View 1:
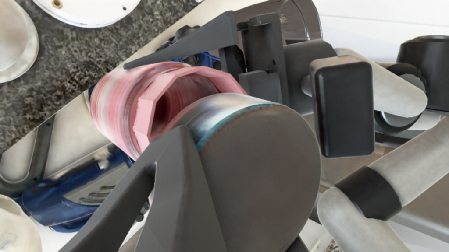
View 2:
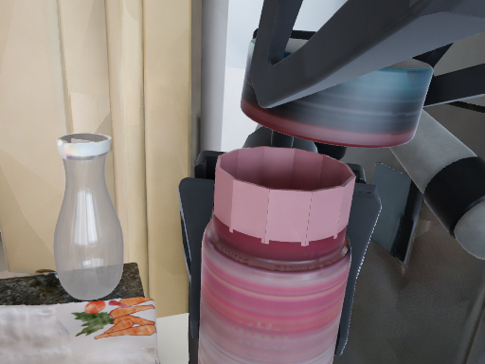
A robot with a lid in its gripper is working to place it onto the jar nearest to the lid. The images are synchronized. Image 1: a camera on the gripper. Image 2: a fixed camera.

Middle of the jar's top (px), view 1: [206, 127]
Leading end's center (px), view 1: [222, 169]
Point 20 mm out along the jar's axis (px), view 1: [230, 133]
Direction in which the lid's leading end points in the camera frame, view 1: [-0.50, -0.22, 0.84]
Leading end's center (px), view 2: [324, 119]
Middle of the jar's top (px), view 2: [284, 164]
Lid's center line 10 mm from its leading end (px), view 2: [329, 93]
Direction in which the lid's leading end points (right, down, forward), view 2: [-0.13, 0.90, 0.41]
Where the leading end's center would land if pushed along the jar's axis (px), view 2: [316, 174]
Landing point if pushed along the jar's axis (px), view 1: [197, 157]
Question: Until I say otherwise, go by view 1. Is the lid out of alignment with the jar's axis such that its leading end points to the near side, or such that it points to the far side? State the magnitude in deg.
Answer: 1.0° to the far side
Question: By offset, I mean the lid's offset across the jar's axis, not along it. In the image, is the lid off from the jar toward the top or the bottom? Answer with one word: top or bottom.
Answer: bottom
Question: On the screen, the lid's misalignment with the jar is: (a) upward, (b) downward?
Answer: (b) downward
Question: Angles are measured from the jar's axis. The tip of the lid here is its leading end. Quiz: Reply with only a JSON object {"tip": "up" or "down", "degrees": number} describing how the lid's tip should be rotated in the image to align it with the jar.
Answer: {"tip": "down", "degrees": 5.3}
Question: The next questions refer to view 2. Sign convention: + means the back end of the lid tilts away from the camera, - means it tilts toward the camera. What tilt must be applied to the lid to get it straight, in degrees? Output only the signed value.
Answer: +3.7
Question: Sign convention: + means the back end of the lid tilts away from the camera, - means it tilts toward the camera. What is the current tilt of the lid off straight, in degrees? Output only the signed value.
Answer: -3.7
